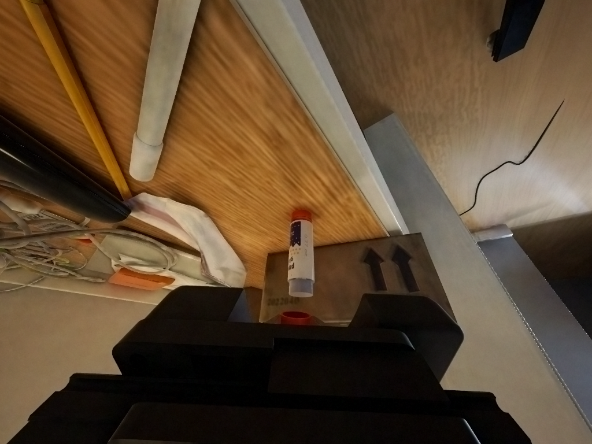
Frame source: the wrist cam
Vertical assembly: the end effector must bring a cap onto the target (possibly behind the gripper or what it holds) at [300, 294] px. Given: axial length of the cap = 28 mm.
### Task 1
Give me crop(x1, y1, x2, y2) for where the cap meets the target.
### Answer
crop(240, 240, 340, 340)
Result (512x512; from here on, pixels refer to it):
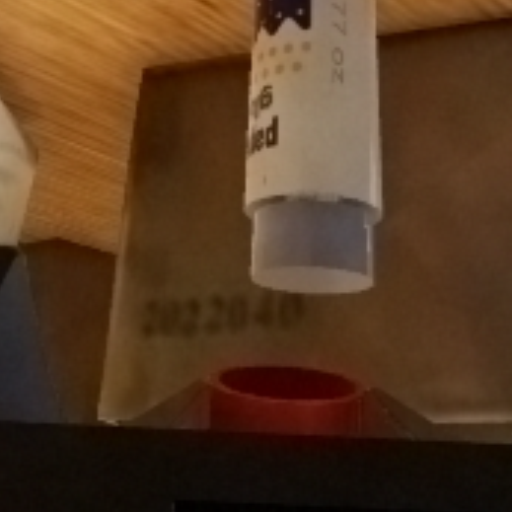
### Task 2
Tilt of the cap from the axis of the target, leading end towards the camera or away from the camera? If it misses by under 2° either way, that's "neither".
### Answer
towards
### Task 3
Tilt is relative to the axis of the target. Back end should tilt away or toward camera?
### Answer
toward
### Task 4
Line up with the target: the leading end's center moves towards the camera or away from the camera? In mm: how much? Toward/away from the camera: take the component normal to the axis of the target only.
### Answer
Unclear from this view: somewhere between 3 mm towards and 7 mm away. A closer look or another angle would help.
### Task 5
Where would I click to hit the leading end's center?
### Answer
(287, 382)
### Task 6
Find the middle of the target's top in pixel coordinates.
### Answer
(312, 281)
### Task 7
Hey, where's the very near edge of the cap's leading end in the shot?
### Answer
(285, 402)
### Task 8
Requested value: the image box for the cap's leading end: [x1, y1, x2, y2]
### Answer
[207, 363, 368, 403]
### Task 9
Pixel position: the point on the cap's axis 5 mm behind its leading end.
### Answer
(286, 415)
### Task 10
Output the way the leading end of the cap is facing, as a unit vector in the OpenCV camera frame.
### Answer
[0.06, -0.96, 0.28]
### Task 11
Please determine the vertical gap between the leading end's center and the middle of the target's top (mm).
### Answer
16 mm
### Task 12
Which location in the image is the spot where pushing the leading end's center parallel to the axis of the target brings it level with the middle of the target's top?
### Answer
(291, 280)
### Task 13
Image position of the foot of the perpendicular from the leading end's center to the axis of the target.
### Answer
(309, 383)
